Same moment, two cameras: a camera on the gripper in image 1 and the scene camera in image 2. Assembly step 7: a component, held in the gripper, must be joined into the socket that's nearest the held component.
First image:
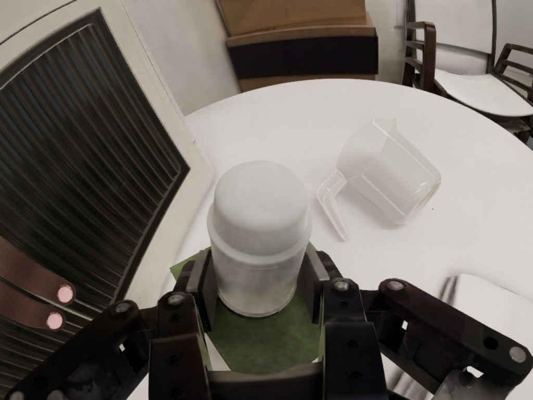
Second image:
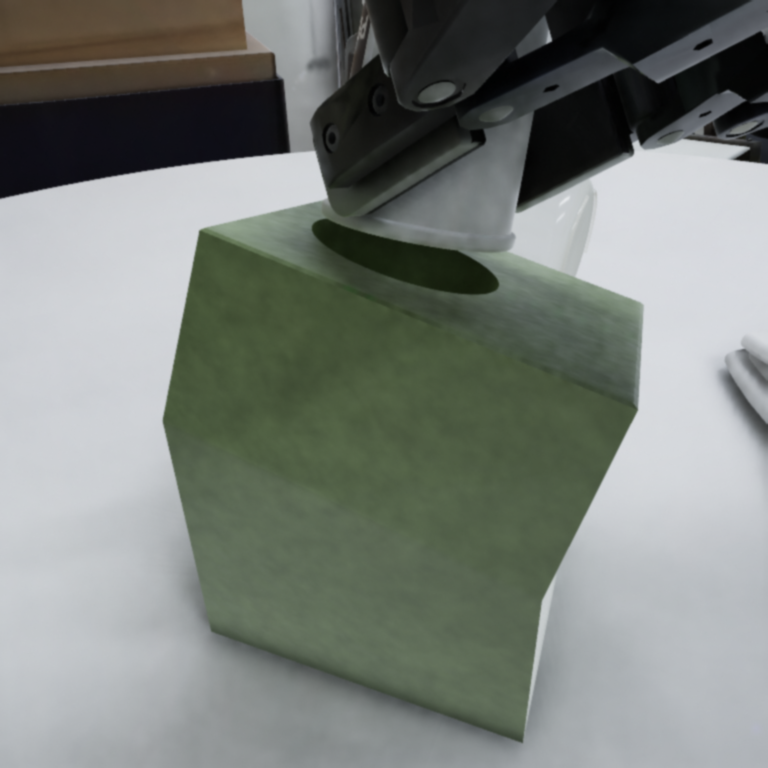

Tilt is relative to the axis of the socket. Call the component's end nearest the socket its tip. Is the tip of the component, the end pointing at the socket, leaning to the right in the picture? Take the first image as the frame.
Yes

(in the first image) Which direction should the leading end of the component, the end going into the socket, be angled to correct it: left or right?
left

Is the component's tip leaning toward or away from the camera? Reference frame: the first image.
It's leaning toward the camera.
